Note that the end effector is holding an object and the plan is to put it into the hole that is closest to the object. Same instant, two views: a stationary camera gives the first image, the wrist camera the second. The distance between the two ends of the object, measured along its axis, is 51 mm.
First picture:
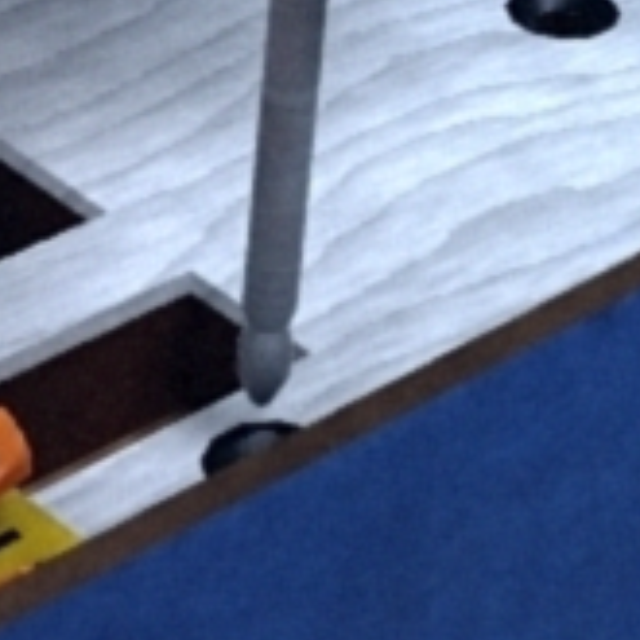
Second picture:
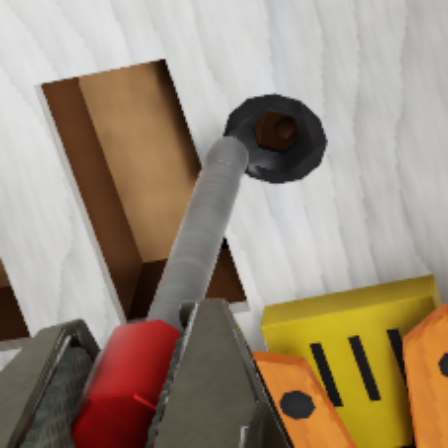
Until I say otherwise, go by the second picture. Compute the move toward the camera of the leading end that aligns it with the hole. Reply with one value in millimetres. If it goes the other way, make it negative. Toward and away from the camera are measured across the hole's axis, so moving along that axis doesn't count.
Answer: 0
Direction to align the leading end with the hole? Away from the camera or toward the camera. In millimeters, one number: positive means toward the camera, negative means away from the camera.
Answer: 0
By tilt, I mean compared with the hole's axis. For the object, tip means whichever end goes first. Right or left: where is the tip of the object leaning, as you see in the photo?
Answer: right
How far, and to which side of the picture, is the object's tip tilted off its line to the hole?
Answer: 2.5° to the right
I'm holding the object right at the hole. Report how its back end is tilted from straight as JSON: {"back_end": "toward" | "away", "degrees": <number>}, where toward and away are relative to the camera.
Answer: {"back_end": "toward", "degrees": 3.1}
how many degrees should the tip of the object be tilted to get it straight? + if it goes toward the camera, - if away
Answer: +3.1°
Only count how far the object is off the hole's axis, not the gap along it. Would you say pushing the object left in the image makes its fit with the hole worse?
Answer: Yes
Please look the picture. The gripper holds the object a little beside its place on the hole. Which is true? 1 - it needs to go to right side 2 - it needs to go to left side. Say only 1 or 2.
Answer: 1
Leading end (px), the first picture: (260, 401)
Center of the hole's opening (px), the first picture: (272, 464)
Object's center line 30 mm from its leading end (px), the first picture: (295, 30)
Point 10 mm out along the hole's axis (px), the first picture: (277, 349)
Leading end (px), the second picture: (232, 143)
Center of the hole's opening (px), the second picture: (274, 139)
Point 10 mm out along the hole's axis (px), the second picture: (263, 192)
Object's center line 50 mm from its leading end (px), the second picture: (130, 439)
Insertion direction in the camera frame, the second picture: [0.19, -0.40, 0.90]
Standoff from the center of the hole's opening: 3 mm
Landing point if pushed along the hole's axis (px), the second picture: (235, 129)
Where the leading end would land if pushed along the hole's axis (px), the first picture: (259, 430)
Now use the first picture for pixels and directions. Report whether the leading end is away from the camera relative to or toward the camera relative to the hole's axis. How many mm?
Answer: Away, 4 mm
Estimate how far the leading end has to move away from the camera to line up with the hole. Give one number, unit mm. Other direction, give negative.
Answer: -4
